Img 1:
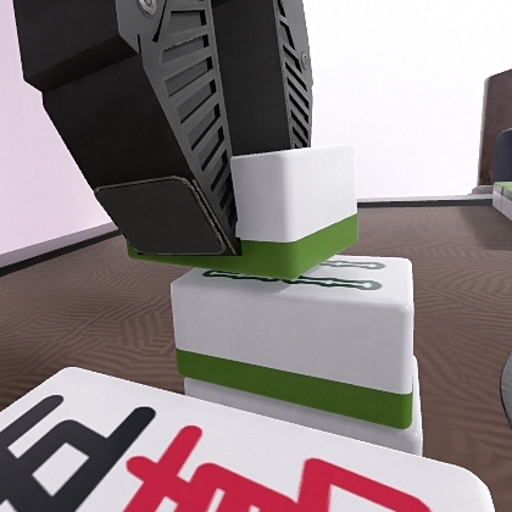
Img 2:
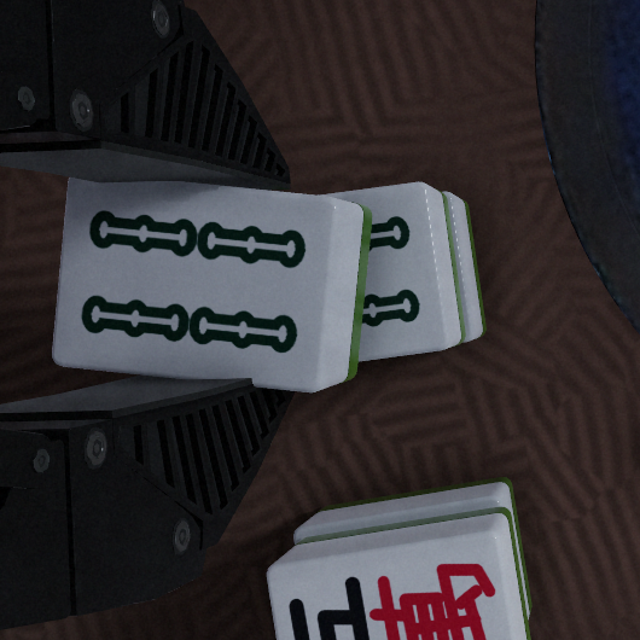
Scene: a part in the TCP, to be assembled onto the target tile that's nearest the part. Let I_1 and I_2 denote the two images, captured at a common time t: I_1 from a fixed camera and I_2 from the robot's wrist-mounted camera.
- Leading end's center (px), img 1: (235, 251)
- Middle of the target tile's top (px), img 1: (290, 269)
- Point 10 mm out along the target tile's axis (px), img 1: (288, 229)
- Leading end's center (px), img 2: (245, 281)
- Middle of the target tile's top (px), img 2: (320, 280)
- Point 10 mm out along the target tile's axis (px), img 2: (306, 280)
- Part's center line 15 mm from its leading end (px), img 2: (215, 281)
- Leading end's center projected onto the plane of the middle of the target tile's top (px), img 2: (251, 281)
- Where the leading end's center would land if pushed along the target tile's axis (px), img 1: (236, 264)

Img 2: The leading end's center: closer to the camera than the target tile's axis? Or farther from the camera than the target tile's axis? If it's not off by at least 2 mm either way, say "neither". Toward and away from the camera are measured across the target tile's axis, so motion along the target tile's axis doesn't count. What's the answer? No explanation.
Farther

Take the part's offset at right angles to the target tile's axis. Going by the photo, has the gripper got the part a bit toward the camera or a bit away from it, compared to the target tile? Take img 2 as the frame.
A bit away from the camera, 14.3 mm.

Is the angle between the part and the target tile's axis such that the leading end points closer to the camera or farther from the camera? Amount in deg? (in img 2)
1.2° closer

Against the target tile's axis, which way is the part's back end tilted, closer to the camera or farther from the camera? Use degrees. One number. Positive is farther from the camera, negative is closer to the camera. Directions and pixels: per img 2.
1.2

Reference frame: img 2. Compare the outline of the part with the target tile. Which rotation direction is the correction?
Counterclockwise

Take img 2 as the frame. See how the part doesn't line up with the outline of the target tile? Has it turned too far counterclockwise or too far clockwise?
clockwise

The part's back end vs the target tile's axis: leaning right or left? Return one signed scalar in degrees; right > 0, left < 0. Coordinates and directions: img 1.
-1.4
